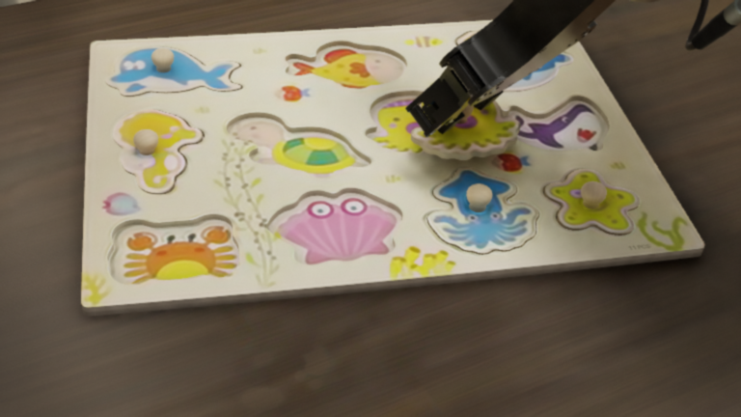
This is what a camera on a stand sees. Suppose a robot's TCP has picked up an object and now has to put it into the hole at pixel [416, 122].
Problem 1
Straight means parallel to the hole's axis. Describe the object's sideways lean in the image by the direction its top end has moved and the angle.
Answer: Right, 2°

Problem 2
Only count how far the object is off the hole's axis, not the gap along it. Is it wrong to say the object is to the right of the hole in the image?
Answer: No

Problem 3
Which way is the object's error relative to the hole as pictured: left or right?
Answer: Right

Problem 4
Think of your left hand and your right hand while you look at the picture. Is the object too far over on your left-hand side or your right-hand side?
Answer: It's too far over on the right-hand side.

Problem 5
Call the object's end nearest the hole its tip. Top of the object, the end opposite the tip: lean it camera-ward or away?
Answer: Away

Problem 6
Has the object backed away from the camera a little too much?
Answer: No

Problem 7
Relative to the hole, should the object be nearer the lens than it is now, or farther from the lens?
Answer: Farther
